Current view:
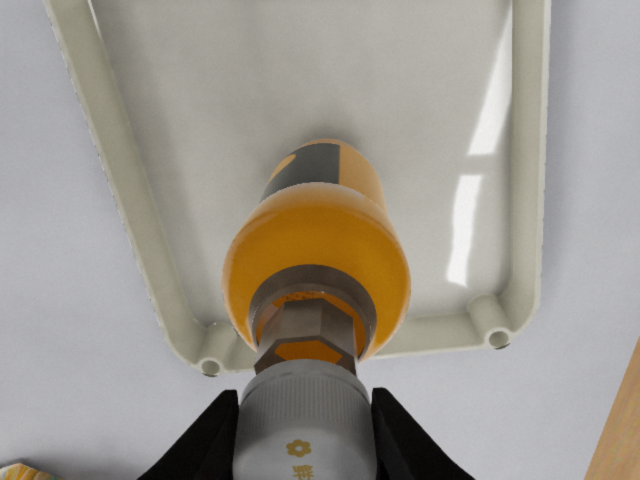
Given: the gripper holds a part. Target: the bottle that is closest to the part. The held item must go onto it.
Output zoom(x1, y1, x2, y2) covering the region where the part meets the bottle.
zoom(150, 240, 390, 480)
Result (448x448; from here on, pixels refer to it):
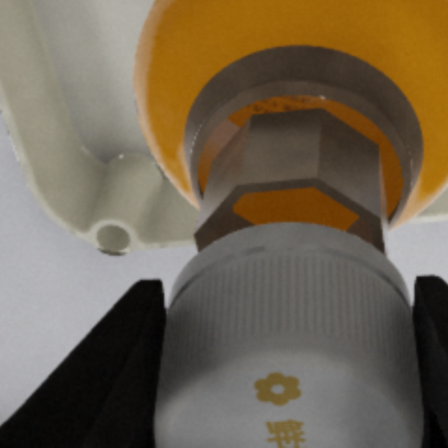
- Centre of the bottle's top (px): (292, 257)
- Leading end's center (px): (289, 313)
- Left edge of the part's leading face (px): (167, 308)
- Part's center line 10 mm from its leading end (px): (289, 378)
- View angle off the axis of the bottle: 41°
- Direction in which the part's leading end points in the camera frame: [-0.02, -0.47, 0.88]
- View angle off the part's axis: 47°
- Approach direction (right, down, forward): [0.05, -0.43, 0.90]
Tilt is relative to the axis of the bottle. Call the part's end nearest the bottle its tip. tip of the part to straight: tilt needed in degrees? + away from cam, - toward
+2°
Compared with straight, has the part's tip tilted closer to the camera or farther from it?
Closer to the camera.
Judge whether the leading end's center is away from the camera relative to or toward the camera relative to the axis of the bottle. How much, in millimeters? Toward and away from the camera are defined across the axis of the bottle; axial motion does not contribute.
6.2 mm away
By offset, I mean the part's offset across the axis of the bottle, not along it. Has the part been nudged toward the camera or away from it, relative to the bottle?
Away from it
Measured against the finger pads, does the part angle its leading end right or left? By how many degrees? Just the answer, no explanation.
0°
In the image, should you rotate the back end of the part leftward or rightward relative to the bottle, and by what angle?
Leftward, 4°
